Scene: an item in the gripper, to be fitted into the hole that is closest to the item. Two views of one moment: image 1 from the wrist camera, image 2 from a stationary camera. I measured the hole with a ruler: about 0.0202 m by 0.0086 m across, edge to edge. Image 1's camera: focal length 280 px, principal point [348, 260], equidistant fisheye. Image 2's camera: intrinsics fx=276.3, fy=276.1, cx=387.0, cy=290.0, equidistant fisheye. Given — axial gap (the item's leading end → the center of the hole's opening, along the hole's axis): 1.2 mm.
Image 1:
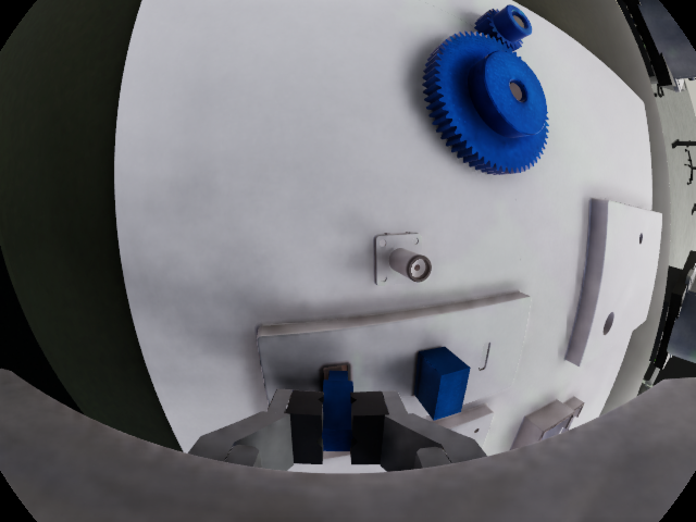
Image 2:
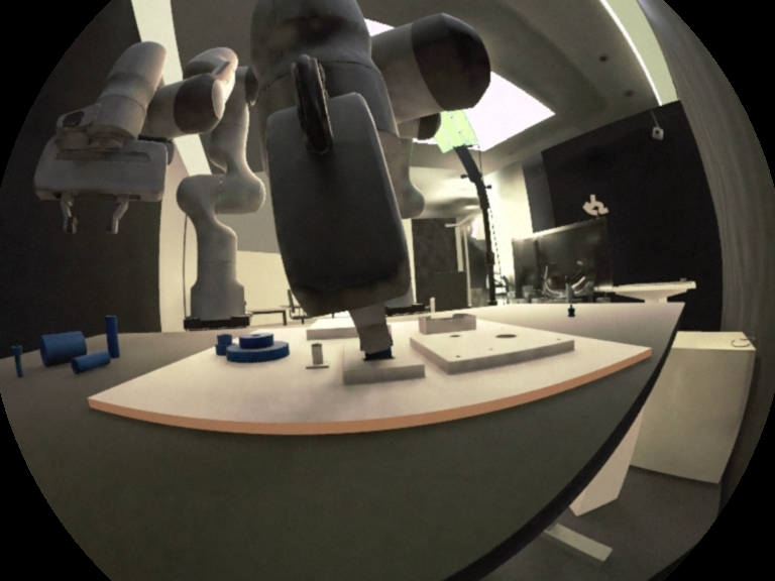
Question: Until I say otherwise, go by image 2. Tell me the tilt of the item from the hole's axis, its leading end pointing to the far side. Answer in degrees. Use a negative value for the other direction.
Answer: 11

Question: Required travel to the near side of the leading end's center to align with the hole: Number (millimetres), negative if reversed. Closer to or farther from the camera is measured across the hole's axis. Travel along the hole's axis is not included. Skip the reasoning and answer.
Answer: 0.3

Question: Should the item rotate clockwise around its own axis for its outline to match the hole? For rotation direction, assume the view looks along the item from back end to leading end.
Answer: No
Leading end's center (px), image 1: [338, 391]
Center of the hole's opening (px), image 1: [336, 389]
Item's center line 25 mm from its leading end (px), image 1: [338, 438]
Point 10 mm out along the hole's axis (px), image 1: [342, 406]
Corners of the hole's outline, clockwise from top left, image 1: [323, 367], [347, 364], [349, 407], [326, 410]
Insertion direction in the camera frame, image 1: [-0.22, -0.19, 0.96]
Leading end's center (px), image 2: [378, 356]
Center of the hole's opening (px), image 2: [378, 358]
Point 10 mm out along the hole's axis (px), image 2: [377, 344]
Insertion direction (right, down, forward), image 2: [0.05, 1.00, -0.01]
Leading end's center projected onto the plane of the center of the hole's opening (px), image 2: [378, 358]
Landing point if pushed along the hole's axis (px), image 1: [337, 389]
